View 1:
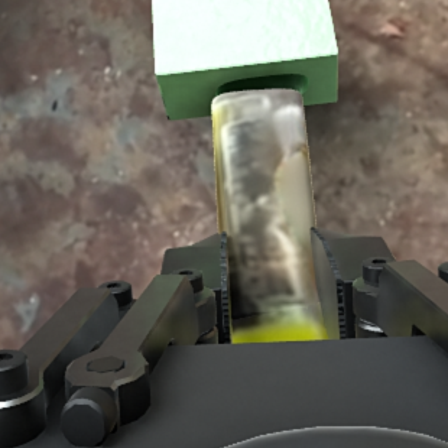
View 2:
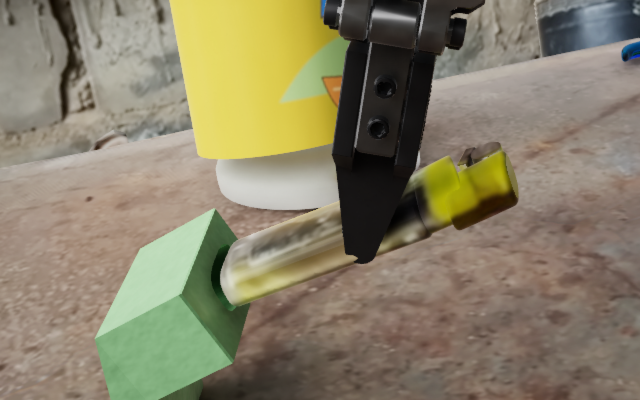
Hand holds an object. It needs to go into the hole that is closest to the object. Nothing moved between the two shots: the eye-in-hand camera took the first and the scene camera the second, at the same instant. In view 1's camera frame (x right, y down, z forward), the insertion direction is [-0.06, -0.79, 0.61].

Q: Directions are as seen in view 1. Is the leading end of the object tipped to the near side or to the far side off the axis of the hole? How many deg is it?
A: 6 deg to the near side

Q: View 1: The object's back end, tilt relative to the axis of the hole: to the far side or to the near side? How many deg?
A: 6 deg to the far side

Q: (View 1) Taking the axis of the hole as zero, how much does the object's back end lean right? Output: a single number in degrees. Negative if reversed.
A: -1

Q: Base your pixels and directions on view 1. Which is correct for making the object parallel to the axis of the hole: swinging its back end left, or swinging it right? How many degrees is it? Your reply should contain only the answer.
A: 1 deg right
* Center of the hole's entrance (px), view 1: (262, 89)
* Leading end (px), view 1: (255, 96)
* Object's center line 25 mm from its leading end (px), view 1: (264, 185)
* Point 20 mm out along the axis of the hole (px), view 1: (270, 154)
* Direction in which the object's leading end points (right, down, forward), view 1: [-0.05, -0.85, 0.52]
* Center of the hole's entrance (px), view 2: (228, 276)
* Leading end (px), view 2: (232, 274)
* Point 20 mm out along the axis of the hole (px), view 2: (286, 245)
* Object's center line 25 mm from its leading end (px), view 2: (312, 243)
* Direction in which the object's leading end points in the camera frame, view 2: [-0.88, 0.35, 0.30]
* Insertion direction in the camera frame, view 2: [-0.84, 0.44, 0.32]
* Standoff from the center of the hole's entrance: 2.6 mm
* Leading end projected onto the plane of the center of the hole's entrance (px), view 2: (225, 278)
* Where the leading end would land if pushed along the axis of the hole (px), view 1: (254, 88)
